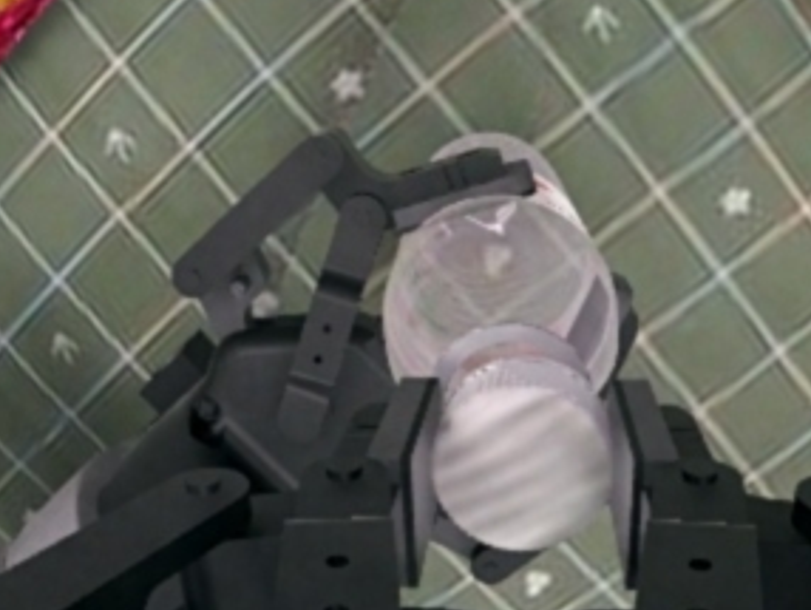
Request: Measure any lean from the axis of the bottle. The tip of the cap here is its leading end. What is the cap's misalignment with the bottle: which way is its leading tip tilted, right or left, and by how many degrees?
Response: Right, 4 degrees
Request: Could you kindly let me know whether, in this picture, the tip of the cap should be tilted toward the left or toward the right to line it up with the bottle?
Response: The tip should be tilted toward the left.
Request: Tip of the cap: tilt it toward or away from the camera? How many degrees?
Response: Toward, 6°
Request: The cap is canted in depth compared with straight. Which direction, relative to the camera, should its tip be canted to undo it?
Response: Toward the camera
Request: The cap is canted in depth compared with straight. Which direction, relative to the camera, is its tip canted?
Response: Away from the camera
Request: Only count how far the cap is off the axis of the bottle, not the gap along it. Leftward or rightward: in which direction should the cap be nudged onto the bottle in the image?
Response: Leftward
